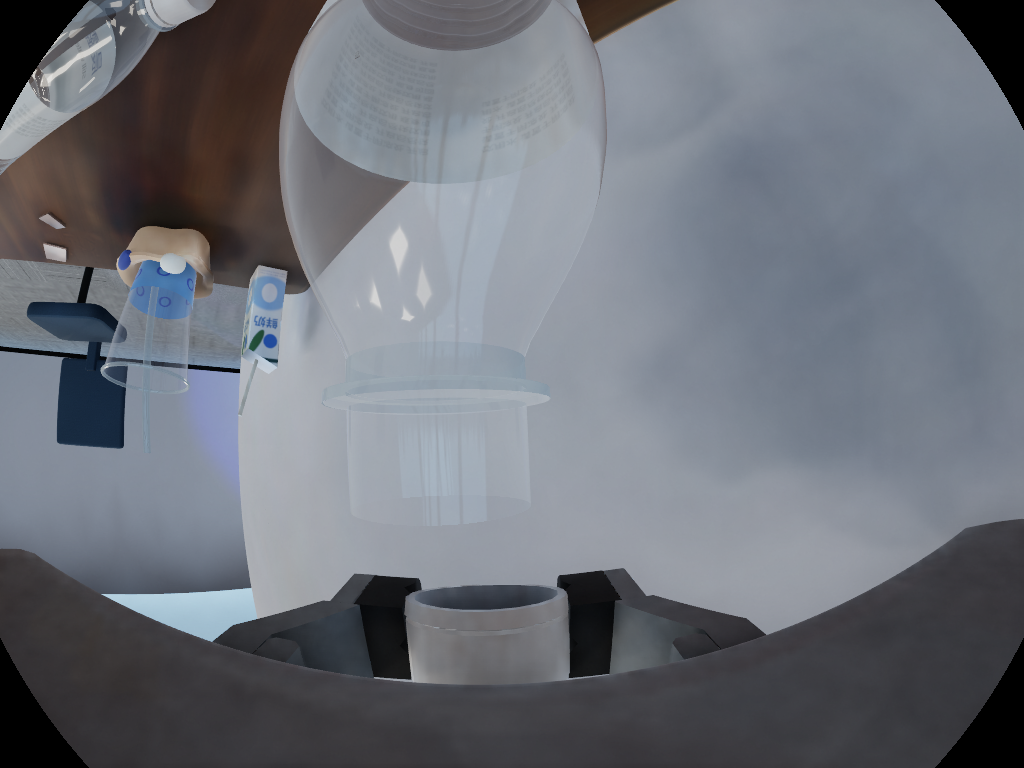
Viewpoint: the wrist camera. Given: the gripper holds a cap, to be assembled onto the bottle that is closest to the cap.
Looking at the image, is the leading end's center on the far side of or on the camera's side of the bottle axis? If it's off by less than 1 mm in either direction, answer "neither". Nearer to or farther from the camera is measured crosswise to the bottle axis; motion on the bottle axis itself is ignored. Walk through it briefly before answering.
Leading end at (486, 595), bottle at (436, 408)
Gap along the axis ≈ 35.2 mm
Pushed straight on, it lands at (476, 414)
Its miss has a component of 7.4 px away from the camera
Scale that way ≈ 0.47 px/mm
Offset = 7.4 / 0.47 = 15.7 mm
Answer: far side

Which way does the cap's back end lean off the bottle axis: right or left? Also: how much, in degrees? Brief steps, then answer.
Leading end at (486, 595)
10 mm back along its center line: (488, 643)
If it were straight, that would be at (489, 639)
The difference has a component of 1.4 px left
At about 5.13 px/mm, that's 1.4 / 5.13 = 0.3 mm
Its back end leans asin(0.3 / 10) = 2° that way, so its leading end points right
Answer: left, 2°

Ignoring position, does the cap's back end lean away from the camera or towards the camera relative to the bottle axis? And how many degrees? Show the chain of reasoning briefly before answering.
Leading end at (486, 595)
10 mm back along its center line: (488, 643)
If it were straight, that would be at (489, 639)
The difference has a component of 5.0 px towards the camera
At about 2.34 px/mm, that's 5.0 / 2.34 = 2.1 mm
Its back end leans asin(2.1 / 10) = 12° that way, so its leading end points away from the camera
Answer: towards, 12°

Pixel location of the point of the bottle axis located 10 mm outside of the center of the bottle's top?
(439, 476)

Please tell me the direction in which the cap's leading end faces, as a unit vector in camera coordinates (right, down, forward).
[-0.05, -0.94, 0.35]
